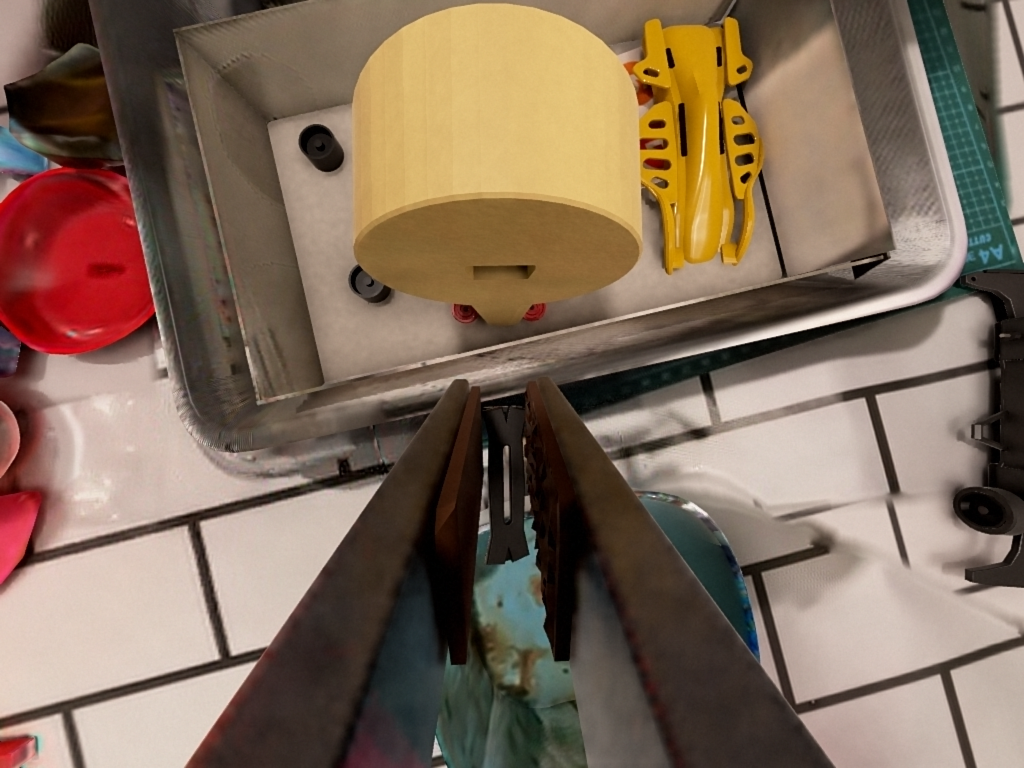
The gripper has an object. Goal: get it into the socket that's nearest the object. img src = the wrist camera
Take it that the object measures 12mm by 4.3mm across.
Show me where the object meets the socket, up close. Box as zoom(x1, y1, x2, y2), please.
zoom(230, 140, 710, 620)
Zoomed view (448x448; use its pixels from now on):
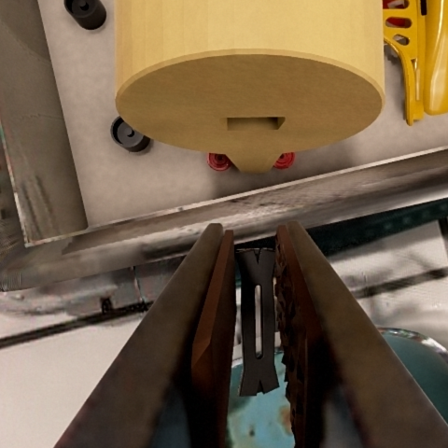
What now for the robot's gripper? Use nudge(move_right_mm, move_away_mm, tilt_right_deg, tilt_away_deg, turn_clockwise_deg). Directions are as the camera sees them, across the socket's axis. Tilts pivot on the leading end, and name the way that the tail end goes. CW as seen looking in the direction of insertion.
nudge(-0.1, -0.4, 0, -1, -22)
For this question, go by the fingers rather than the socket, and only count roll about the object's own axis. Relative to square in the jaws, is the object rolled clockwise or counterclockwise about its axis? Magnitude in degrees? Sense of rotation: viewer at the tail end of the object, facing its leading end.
21° clockwise
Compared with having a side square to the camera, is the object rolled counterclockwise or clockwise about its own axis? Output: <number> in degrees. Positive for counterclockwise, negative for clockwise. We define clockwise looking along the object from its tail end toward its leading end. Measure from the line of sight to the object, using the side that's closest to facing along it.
-21
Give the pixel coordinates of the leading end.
(255, 247)
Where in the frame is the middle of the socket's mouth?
(252, 124)
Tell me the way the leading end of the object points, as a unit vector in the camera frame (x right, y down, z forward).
[-0.02, -1.00, 0.00]
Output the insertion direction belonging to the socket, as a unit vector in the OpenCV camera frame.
[-0.02, -1.00, 0.02]
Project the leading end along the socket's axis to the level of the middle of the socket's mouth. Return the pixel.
(252, 124)
